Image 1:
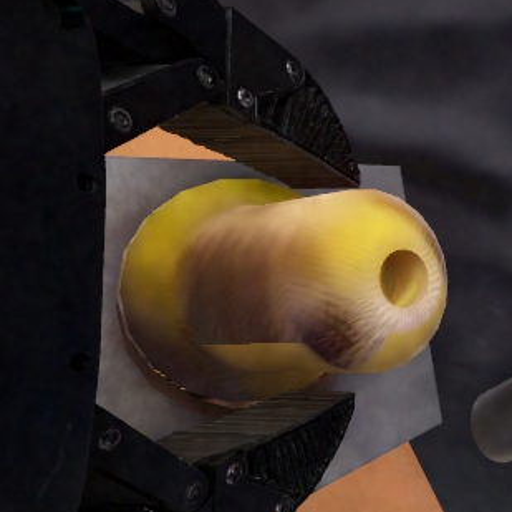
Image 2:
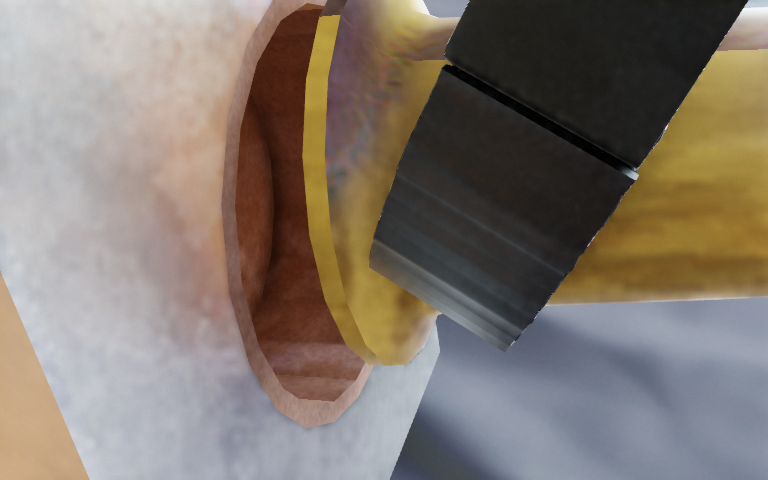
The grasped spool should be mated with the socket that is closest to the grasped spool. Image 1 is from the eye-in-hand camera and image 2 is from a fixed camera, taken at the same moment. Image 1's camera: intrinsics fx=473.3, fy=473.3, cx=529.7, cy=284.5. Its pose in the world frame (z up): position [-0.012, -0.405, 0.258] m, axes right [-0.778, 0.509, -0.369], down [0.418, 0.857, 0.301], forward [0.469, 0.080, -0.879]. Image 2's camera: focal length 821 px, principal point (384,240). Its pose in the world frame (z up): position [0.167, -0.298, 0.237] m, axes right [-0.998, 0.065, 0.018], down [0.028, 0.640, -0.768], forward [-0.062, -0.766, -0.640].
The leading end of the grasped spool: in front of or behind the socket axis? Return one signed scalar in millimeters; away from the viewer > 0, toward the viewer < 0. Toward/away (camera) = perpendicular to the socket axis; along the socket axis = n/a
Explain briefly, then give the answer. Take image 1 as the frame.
Image 1: leading end at (258,289), socket at (264,302)
Image 2: leading end at (386,168), socket at (333,206)
Let g be the gap along the axis, d the offset away from image 1's camera, and s the offset downward in image 1
s ≈ -5.2 mm
In image 1 it looks -1.8 mm out along the axis: 0.4 g + 0.91 d + 0.03 s = -1.8
In image 2 it looks 11.4 mm out along the axis: 0.92 g + 0.13 d - 0.36 s = 11.4
Solving: g = 11.3 mm, d = -6.8 mm
So: -6.8
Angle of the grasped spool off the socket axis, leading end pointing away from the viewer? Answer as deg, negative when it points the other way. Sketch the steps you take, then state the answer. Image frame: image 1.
Leading end at (258,289)
50 mm back along its center line: (326,284)
If it were straight, that would be at (329,283)
The difference has a component of 2.6 px toward the viewer
At about 2.94 px/mm, that's 2.6 / 2.94 = 0.9 mm
Its back end leans asin(0.9 / 50) = 1° that way, so its leading end points away from the viewer
So: 1
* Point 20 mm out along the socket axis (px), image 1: (288,301)
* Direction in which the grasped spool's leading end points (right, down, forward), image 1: [-0.79, 0.04, 0.61]
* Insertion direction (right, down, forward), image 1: [-0.80, 0.04, 0.60]
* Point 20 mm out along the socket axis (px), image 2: (422,206)
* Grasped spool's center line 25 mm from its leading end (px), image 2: (502,163)
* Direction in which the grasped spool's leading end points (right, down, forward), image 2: [-0.94, 0.01, 0.34]
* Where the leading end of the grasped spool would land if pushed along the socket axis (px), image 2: (337,169)
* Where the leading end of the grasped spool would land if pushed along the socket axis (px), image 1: (245,291)
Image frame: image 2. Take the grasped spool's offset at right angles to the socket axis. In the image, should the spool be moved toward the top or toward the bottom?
Bottom
